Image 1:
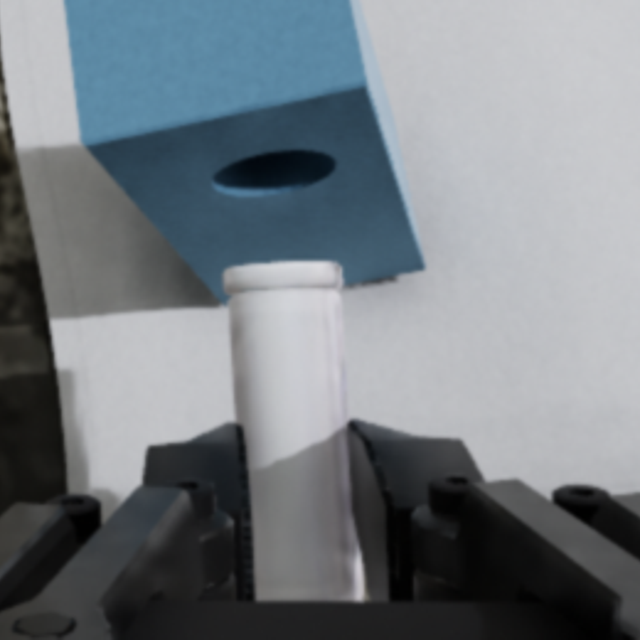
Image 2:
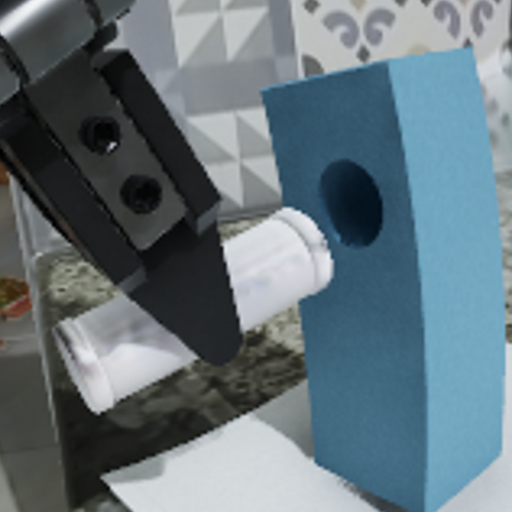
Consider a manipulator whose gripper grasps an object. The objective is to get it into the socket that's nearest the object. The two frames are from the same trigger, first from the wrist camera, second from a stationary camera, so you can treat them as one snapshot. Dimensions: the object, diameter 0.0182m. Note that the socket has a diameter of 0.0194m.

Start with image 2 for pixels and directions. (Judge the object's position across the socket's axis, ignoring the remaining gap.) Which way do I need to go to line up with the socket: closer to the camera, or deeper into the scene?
Closer to the camera.

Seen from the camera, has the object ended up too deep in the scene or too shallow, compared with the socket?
Too deep

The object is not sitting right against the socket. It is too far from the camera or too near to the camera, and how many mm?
Too far from the camera, by 3.5 mm.

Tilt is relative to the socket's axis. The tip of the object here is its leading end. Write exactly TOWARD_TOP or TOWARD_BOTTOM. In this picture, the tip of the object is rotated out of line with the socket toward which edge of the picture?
TOWARD_TOP

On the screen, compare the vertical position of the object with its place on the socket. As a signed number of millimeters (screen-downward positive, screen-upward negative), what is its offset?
+5.2 mm

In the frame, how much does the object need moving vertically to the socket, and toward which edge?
5.2 mm, toward the top edge

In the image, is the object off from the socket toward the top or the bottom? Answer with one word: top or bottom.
bottom

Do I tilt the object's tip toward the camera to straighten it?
No.
